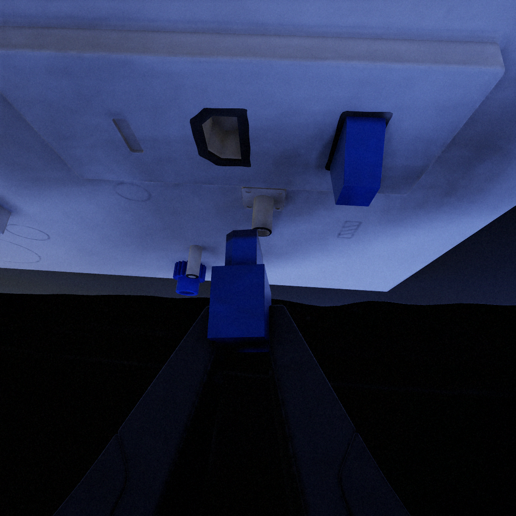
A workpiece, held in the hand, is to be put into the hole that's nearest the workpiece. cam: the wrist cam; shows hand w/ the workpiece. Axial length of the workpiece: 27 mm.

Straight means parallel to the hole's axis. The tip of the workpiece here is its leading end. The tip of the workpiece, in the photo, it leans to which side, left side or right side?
left

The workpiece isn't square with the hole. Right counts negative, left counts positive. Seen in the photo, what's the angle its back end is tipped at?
-3°

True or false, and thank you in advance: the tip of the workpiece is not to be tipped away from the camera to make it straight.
True

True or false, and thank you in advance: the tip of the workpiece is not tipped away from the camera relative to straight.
False

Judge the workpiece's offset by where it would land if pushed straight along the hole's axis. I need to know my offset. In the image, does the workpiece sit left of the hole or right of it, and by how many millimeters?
Right of it, 9 mm

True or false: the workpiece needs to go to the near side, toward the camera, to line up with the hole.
True
